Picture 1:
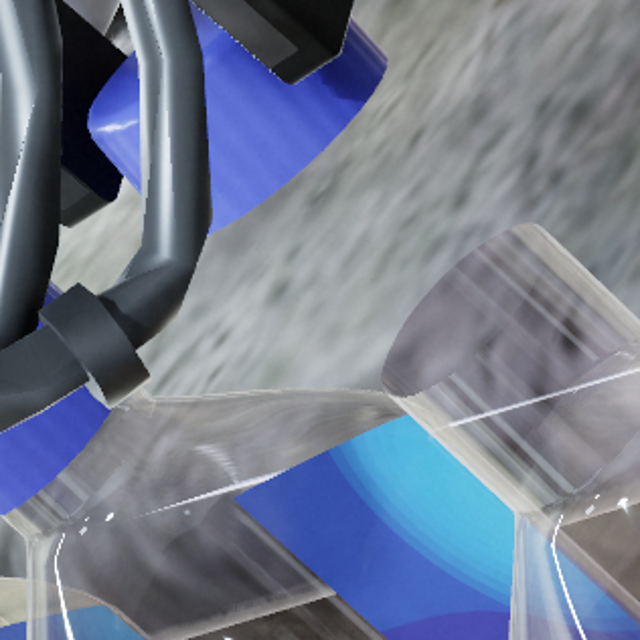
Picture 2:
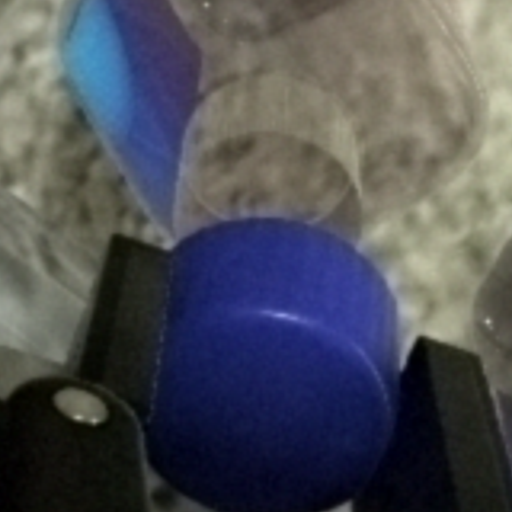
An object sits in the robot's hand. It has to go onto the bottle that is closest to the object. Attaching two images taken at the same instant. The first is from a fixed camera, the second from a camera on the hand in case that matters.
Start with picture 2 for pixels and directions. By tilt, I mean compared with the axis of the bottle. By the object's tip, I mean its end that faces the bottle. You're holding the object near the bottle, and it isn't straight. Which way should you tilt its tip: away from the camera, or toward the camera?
away

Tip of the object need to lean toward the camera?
No
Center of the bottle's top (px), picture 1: (464,309)
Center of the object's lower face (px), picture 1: (281,146)
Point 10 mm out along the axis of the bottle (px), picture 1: (403,252)
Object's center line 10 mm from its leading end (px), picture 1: (223,80)
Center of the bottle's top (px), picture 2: (266,218)
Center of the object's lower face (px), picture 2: (268,328)
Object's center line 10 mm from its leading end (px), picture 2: (262,382)
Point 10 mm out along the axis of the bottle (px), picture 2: (265,253)
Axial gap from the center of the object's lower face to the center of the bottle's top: 29 mm
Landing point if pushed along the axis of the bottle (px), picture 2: (271,216)
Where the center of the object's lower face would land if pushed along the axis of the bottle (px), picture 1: (460,314)

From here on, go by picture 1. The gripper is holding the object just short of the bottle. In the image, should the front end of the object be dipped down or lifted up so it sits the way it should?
up

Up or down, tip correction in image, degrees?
Up 5°
